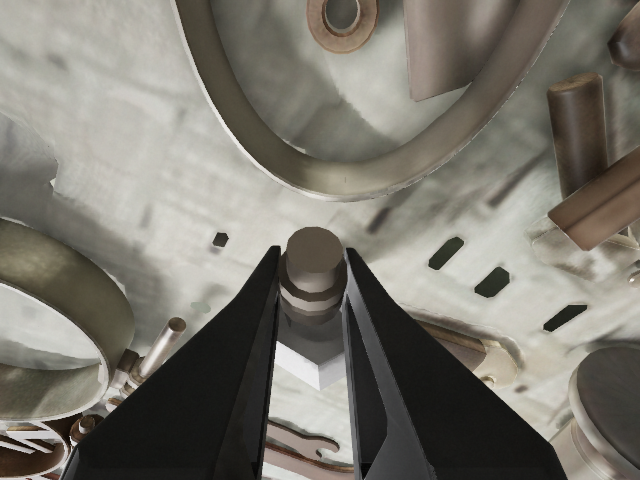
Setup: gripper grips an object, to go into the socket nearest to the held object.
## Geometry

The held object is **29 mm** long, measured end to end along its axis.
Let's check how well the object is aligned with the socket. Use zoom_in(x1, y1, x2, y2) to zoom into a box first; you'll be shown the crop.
zoom_in(210, 210, 390, 390)
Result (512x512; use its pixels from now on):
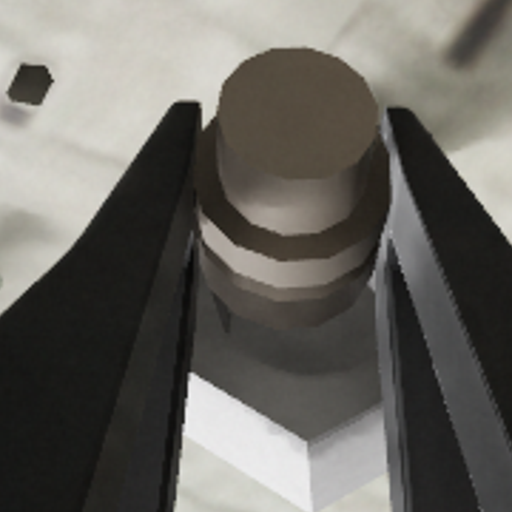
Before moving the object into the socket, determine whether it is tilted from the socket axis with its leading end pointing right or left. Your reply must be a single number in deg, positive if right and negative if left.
-5
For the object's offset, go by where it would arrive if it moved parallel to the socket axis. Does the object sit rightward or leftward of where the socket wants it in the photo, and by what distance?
Leftward, 2.8 mm
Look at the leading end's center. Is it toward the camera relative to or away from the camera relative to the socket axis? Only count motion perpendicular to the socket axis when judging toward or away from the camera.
Away
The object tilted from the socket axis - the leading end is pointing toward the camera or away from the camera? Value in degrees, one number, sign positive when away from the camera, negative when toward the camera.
6
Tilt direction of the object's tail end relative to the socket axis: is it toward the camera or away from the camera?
Toward
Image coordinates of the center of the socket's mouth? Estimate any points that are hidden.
x=312, y=281
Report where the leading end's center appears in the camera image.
x=286, y=244
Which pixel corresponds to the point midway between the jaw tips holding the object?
x=290, y=140
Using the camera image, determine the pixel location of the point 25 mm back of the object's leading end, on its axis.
x=298, y=131
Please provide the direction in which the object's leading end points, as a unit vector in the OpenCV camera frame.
[-0.07, 0.59, 0.81]
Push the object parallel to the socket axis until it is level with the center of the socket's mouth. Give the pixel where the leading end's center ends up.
x=288, y=262
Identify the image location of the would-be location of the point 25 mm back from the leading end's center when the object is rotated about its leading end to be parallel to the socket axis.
x=276, y=112
